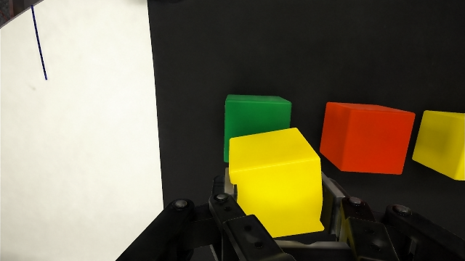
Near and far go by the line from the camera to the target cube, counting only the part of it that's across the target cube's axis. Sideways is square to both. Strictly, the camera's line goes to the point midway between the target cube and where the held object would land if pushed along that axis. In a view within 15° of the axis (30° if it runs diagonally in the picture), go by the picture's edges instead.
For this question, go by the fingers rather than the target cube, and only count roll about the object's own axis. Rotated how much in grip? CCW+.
+11.9°

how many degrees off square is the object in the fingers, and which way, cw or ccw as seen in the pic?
11.9° ccw

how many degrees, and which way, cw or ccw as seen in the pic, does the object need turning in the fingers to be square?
11.9° cw

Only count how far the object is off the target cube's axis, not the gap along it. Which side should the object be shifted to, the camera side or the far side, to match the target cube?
The camera side, 22.4 mm.

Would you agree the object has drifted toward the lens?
No

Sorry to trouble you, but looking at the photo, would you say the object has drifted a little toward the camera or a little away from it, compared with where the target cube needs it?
away

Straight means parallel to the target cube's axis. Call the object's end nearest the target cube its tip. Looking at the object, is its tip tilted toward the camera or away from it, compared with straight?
toward

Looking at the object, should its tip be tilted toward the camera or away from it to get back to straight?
away

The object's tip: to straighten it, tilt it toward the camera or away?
Away, by 6.3°.

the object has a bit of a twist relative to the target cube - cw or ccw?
ccw

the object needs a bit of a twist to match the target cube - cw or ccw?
cw

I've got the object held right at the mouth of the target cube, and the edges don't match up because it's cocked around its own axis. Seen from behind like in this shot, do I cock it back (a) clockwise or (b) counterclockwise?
a
